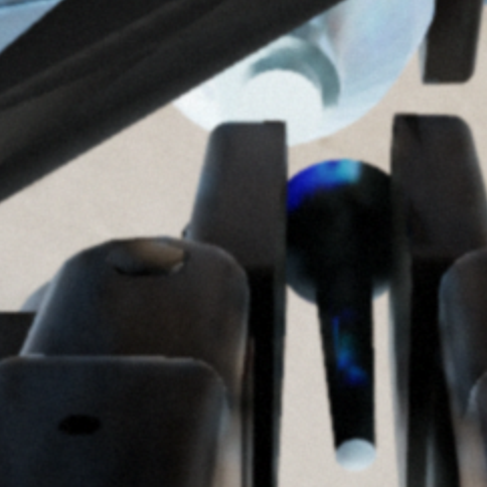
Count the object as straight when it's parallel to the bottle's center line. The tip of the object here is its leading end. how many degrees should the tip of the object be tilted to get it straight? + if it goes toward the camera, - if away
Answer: -4.8°
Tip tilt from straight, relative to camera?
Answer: 4.8° toward the camera.
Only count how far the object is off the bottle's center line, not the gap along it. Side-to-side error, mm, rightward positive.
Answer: 5 mm
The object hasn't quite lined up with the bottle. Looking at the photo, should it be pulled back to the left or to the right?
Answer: It should be pulled back to the left.
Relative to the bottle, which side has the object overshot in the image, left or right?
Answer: Right
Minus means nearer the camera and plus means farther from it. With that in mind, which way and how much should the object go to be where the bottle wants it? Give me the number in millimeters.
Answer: +2 mm
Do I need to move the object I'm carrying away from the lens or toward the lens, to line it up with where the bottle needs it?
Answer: I need to move it away from the lens.
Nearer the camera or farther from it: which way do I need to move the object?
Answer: Farther from it.
